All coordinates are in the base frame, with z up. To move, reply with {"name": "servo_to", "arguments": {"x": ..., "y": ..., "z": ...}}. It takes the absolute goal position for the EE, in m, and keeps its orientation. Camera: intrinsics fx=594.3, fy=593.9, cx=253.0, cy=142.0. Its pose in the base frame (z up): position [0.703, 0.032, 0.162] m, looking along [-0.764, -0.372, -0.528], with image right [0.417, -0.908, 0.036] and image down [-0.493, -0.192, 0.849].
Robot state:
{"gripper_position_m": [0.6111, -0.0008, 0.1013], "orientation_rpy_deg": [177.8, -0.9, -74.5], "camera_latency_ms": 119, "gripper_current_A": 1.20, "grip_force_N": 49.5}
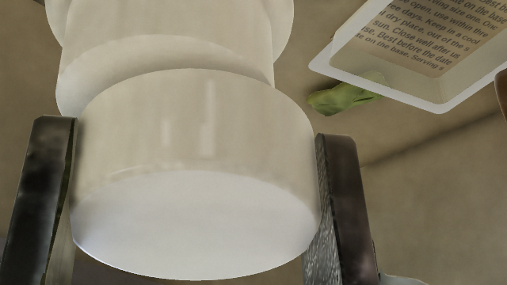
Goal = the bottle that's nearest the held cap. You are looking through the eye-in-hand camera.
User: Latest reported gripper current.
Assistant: 1.20 A

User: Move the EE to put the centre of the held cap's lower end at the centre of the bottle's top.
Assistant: {"name": "servo_to", "arguments": {"x": 0.6148, "y": 0.0063, "z": 0.0970}}
